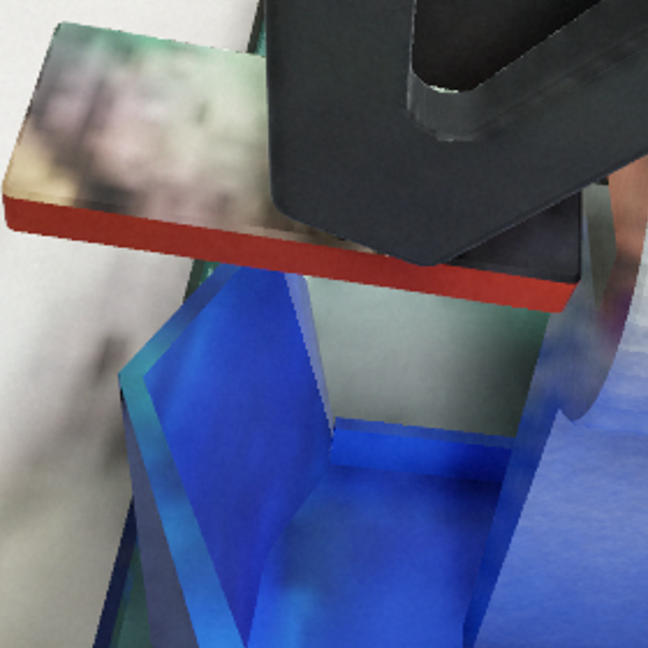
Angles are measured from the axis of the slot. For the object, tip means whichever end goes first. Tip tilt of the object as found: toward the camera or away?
As found, the tip is tilted 1.6° away from the camera.
